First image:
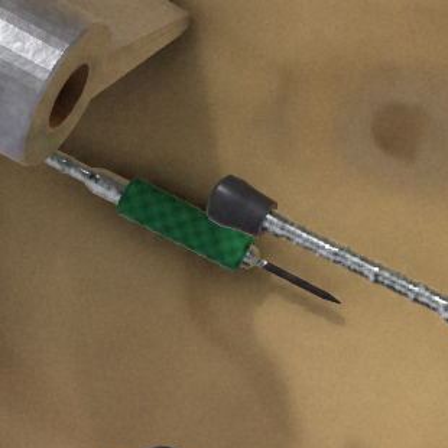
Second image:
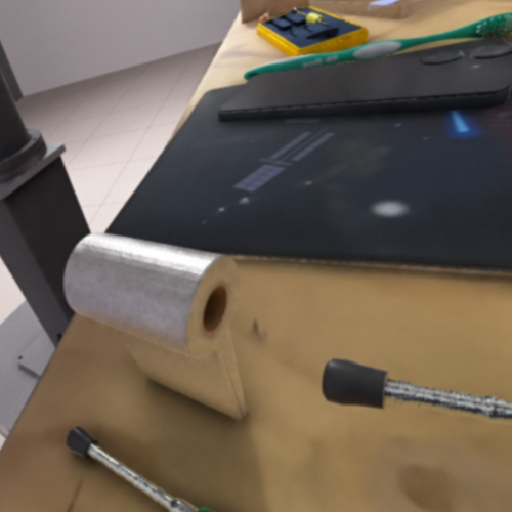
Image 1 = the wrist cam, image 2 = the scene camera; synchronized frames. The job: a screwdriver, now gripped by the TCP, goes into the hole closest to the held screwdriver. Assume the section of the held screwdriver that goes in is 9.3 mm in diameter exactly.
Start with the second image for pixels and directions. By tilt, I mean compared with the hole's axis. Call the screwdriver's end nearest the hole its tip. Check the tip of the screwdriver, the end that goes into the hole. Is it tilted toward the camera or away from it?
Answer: Away from it

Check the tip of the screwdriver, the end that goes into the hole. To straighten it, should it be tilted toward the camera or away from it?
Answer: Toward the camera
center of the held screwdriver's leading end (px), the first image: (217, 195)
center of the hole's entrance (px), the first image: (69, 96)
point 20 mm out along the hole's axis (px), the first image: (182, 156)
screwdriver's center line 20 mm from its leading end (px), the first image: (318, 244)
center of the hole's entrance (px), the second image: (215, 309)
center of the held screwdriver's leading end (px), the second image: (326, 379)
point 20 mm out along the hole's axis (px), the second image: (300, 333)
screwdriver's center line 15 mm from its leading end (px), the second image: (419, 396)
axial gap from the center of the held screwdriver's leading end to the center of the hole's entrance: 27.3 mm
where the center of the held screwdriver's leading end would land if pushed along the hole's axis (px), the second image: (208, 338)
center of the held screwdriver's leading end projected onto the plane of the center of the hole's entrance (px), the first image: (69, 118)

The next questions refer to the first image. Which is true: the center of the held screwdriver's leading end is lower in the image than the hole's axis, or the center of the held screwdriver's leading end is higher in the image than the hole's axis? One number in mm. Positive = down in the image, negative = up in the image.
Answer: 3.2

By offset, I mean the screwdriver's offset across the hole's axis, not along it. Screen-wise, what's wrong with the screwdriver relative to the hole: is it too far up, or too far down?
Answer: It's too far down on the screen.
